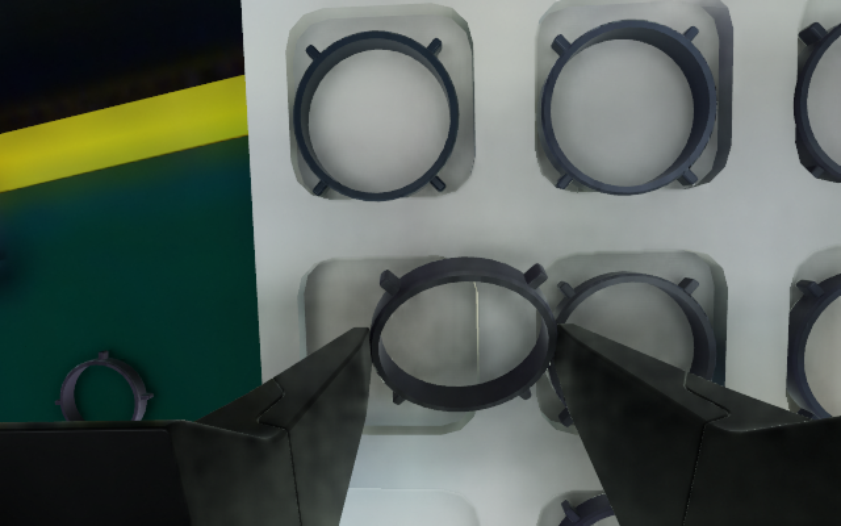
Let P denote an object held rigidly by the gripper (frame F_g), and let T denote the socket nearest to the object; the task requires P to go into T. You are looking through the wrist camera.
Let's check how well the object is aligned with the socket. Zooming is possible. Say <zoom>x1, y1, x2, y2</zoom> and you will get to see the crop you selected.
<zoom>190, 6, 710, 526</zoom>
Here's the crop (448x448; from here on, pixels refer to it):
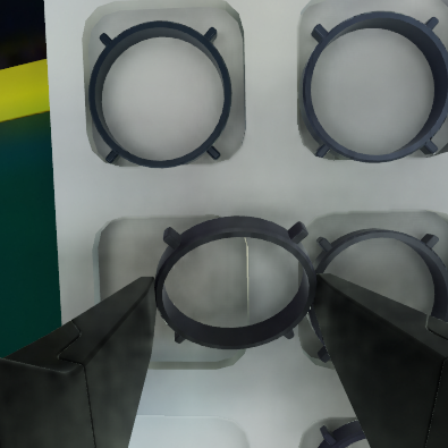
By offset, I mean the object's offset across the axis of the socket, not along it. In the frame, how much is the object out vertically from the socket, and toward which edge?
7.5 mm, toward the top edge
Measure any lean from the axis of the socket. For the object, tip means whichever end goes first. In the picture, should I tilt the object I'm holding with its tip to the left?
No
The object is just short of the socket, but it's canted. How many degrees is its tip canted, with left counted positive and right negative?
+3°
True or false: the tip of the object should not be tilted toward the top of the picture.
True
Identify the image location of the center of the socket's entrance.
(170, 293)
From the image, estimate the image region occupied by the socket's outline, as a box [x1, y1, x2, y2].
[90, 213, 250, 370]
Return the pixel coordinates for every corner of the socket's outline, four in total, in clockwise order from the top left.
(90, 216), (248, 213), (250, 370), (96, 369)
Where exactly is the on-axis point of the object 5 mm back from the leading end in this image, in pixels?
(234, 291)
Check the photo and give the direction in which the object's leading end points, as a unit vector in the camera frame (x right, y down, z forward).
[-0.01, -0.53, 0.84]
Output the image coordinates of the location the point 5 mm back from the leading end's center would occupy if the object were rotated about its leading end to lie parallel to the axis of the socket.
(233, 283)
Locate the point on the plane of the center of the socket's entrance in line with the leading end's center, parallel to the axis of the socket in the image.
(231, 271)
